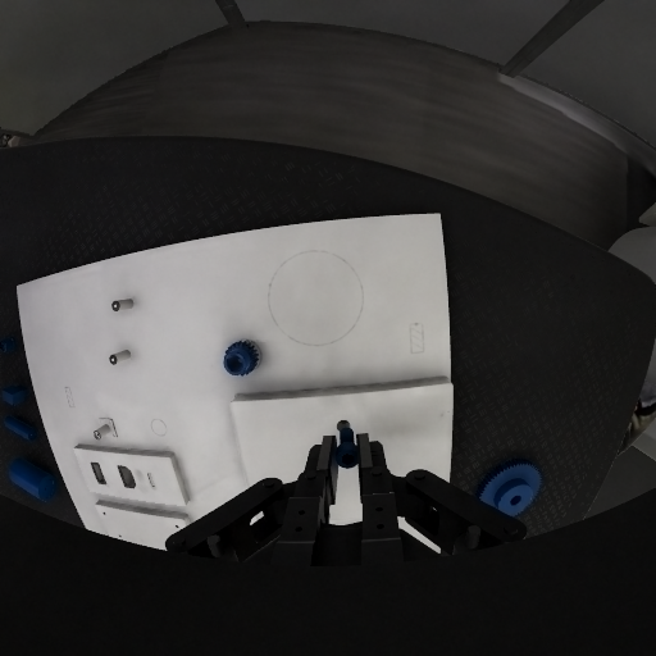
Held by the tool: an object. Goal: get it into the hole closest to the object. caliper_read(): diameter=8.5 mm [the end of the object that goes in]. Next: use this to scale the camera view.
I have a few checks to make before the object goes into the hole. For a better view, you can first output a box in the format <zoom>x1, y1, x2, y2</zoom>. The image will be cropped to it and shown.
<zoom>290, 370, 420, 500</zoom>
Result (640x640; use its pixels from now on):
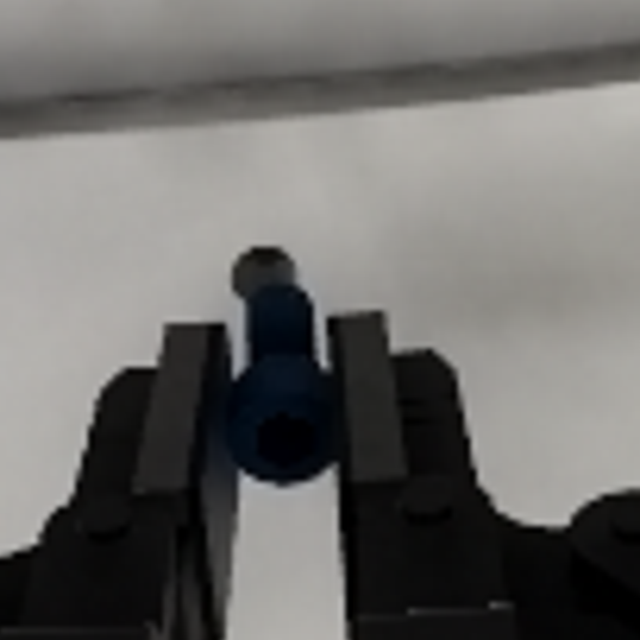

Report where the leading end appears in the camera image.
(279, 308)

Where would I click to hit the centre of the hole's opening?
(264, 277)

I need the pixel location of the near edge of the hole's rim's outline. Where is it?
(263, 247)

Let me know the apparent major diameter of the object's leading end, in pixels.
67 px

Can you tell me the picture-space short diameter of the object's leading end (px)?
57 px

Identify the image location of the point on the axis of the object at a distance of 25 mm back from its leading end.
(283, 422)

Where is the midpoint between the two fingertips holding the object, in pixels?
(282, 420)

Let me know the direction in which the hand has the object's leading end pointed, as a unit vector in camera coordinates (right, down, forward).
[0.03, -0.22, 0.97]

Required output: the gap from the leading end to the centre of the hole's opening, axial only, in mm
17.8 mm

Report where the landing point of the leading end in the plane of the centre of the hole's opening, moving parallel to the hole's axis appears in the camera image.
(277, 249)

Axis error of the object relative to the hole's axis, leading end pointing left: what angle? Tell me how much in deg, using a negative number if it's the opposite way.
0

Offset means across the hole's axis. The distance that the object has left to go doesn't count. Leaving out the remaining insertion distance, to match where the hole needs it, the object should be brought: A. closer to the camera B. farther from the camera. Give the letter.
B

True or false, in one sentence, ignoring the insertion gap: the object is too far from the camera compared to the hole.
False, it is not too far from the camera.

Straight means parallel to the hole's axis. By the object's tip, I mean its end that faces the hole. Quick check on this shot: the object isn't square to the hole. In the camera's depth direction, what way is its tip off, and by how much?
Toward the camera, 4°

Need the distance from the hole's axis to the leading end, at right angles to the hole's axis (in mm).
4.5 mm
